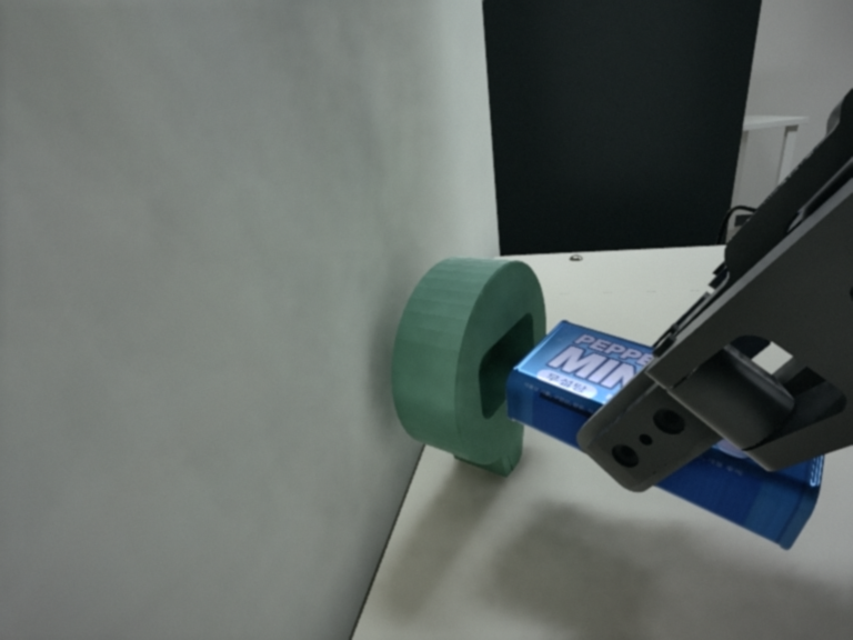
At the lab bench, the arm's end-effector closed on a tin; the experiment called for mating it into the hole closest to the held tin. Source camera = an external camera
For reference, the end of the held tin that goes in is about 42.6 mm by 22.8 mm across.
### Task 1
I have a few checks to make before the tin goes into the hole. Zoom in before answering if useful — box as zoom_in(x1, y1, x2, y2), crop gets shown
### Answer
zoom_in(323, 110, 853, 640)
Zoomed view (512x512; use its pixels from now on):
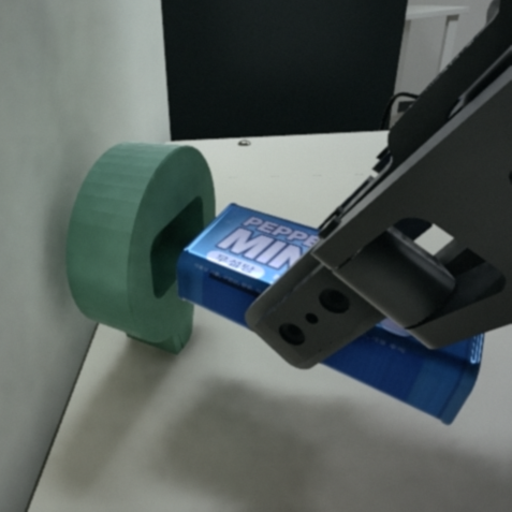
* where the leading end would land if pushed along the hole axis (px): [180, 242]
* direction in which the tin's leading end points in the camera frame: [-0.74, -0.29, 0.60]
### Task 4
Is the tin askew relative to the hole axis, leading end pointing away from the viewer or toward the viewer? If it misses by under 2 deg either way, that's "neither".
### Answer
away
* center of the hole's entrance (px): [180, 244]
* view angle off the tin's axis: 68.3 deg
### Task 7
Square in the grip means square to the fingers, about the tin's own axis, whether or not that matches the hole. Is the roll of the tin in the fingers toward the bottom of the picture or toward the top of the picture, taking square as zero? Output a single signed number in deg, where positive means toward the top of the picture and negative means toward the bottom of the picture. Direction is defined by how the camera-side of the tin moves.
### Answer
-9.4
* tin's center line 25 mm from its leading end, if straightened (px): [278, 263]
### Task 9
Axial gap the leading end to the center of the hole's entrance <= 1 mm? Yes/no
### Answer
no
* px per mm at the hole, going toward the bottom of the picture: 2.6
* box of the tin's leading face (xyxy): [175, 202, 234, 298]
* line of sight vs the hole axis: 67.2 deg
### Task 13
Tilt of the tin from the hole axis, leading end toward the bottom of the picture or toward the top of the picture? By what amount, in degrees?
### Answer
9.4 deg up
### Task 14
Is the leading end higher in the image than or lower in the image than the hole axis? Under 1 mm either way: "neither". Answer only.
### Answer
neither
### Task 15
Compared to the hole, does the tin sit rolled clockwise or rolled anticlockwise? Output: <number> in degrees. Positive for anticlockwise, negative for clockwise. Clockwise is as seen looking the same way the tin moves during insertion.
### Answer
6.9
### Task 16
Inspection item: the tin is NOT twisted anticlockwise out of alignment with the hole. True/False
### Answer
False
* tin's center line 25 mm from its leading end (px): [274, 274]
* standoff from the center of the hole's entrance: 10.9 mm
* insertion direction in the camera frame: [-0.81, -0.14, 0.56]
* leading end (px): [207, 248]
